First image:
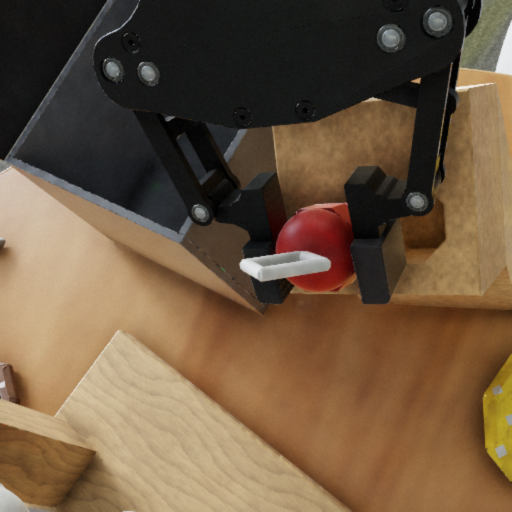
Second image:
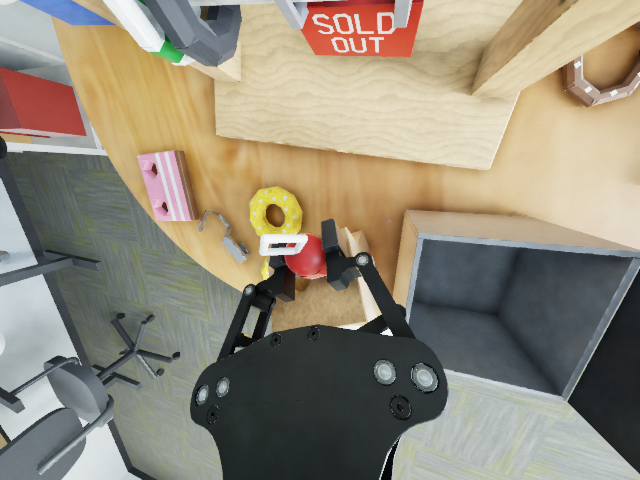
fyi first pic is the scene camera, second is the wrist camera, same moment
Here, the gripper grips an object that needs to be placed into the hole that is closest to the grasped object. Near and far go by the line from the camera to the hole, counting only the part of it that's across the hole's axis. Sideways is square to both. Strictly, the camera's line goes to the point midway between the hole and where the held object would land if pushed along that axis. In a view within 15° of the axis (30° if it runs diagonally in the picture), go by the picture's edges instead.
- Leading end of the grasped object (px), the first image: (334, 243)
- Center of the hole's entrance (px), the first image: (402, 222)
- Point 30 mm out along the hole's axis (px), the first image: (365, 246)
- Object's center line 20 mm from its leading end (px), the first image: (307, 254)
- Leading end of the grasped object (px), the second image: (316, 258)
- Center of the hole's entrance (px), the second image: (295, 273)
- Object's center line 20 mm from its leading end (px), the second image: (299, 252)
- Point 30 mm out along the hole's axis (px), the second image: (267, 264)
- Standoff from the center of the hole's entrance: 7.5 mm
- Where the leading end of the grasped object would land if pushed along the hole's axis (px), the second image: (320, 261)
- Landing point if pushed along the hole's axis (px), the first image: (344, 237)
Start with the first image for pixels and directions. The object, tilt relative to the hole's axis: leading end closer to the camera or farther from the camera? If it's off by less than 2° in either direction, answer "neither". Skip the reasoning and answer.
Farther
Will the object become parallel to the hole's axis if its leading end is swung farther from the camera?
No
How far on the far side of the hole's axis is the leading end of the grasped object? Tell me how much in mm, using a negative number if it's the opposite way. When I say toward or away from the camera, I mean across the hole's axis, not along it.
17.1
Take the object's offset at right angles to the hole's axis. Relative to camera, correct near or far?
Near
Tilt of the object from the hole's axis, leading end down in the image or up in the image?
Down
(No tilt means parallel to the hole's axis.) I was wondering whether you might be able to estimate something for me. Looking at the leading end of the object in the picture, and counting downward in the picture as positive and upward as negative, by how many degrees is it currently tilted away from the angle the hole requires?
+2°
